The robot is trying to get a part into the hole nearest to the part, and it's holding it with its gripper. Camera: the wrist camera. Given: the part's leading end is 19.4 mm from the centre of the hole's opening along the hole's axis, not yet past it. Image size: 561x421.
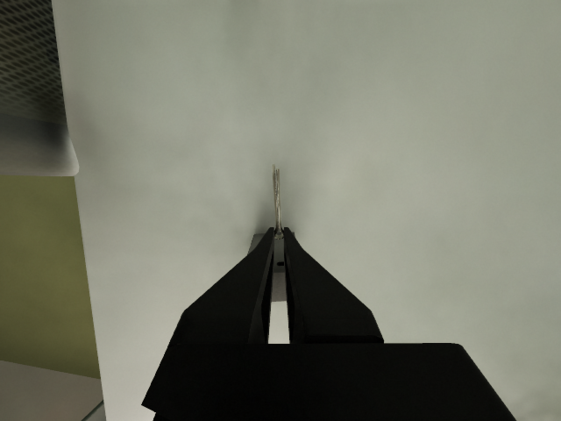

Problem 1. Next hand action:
Swing the part's rear end 14° away from the camera, pivoting on its leading end. Move the part 1.8 mm right and 1.7 mm toward the camera. Then guide it straight in.
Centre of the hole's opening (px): (283, 263)
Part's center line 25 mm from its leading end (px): (277, 208)
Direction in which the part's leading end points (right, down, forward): [0.03, 0.85, 0.53]
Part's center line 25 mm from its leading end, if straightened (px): (277, 204)
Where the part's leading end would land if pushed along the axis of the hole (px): (280, 262)
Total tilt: 14°
